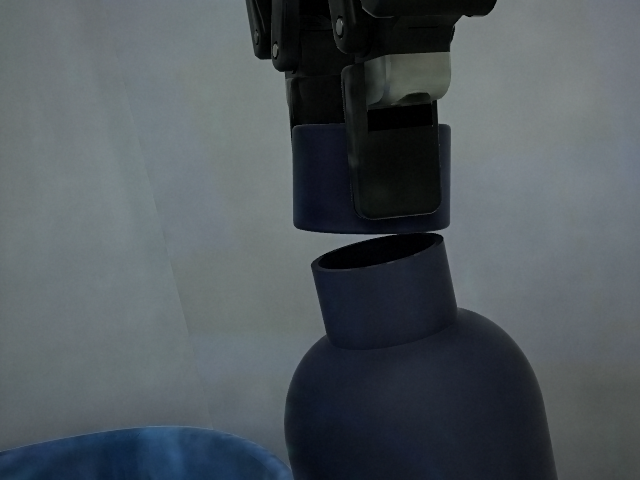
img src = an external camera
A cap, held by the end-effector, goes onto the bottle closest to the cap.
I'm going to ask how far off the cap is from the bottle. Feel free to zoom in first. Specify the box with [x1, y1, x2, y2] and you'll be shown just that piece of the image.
[240, 110, 500, 370]
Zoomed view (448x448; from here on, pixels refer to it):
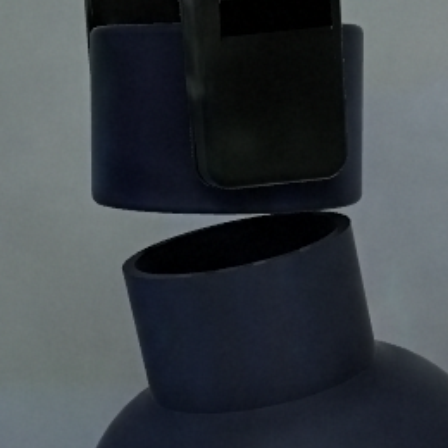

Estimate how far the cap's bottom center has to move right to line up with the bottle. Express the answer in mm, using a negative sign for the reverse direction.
0

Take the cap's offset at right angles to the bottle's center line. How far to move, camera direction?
3 mm toward the camera.

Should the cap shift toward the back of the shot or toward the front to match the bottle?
Toward the front

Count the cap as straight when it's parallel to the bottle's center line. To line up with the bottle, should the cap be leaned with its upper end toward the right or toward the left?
Its upper end should be leaned toward the left.

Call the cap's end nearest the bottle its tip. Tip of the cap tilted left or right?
Left

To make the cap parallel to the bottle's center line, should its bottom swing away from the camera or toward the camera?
Away
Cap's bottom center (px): [226, 201]
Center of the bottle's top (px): [235, 242]
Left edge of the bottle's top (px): [120, 267]
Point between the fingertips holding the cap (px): [212, 181]
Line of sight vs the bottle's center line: 78.2°
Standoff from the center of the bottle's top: 6 mm
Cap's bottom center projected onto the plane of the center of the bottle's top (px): [234, 239]
